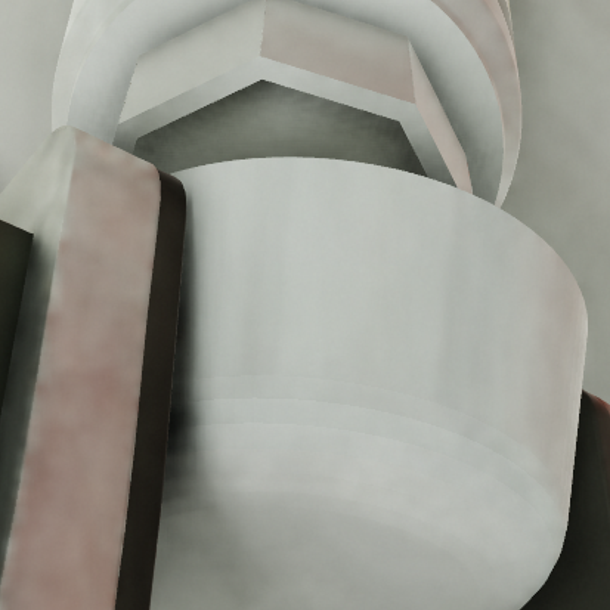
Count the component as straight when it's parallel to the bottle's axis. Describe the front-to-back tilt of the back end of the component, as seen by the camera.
Leaning away from the camera

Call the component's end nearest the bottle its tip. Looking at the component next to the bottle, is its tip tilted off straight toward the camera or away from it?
Its tip is tilted off toward the camera.

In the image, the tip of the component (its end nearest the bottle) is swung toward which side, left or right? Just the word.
right

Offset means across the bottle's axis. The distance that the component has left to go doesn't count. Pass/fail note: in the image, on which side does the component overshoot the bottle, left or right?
Right

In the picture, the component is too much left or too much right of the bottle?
Too much right

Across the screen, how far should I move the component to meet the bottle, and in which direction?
2.4 mm to the left
